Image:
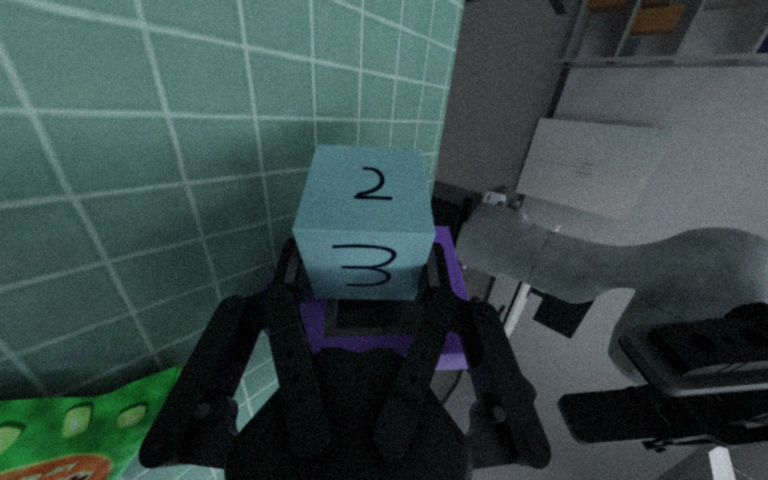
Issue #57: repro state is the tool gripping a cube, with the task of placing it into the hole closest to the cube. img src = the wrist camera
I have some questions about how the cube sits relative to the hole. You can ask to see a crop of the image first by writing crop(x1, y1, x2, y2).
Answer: crop(210, 130, 500, 420)
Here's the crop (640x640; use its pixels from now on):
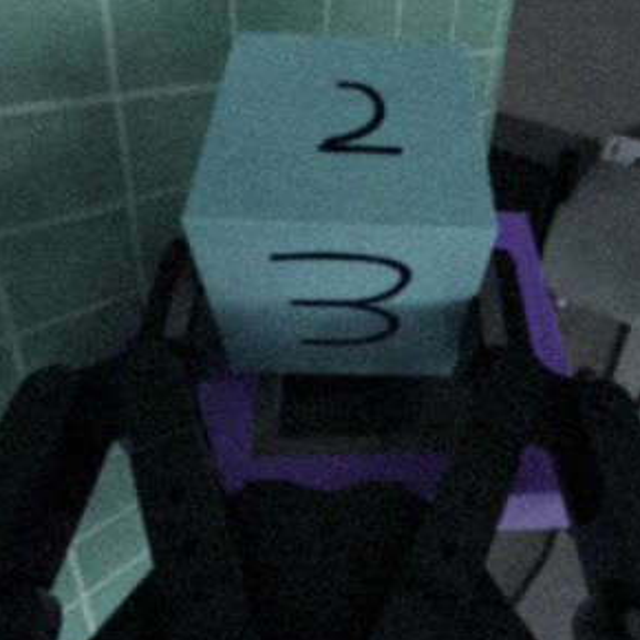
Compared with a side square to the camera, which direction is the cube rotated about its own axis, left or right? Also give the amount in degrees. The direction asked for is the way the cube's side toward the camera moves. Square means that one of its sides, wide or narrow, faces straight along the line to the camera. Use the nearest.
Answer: left, 2°
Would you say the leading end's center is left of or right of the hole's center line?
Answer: left
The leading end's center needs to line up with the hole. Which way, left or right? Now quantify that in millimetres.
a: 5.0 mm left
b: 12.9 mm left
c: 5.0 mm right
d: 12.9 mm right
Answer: d
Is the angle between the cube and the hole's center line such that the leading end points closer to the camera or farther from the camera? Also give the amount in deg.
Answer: farther, 2°
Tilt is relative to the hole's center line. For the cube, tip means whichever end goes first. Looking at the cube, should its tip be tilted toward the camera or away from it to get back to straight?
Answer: toward
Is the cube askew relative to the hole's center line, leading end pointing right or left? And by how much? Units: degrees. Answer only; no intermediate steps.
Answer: left, 1°
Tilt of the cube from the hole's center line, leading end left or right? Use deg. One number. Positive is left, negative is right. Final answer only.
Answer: 1
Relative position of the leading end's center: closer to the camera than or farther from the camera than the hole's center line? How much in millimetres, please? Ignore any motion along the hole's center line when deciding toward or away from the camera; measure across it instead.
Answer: farther, 14.9 mm
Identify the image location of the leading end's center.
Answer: (346, 278)
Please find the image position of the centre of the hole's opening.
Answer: (385, 323)
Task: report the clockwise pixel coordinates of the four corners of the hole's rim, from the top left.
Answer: (288, 240), (472, 238), (508, 430), (270, 436)
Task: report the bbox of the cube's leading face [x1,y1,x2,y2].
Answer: [232, 198, 450, 377]
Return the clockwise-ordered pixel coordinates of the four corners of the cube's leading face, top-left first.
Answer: (263, 198), (436, 204), (450, 377), (232, 372)
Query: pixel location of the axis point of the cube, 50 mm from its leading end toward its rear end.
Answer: (347, 170)
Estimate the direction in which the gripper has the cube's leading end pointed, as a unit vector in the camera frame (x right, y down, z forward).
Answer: [-0.05, 0.62, 0.78]
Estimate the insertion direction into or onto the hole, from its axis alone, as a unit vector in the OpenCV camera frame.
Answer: [-0.03, 0.65, 0.76]
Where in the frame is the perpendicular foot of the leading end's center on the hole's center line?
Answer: (385, 315)
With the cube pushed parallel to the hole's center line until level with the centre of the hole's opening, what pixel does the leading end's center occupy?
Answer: (347, 286)
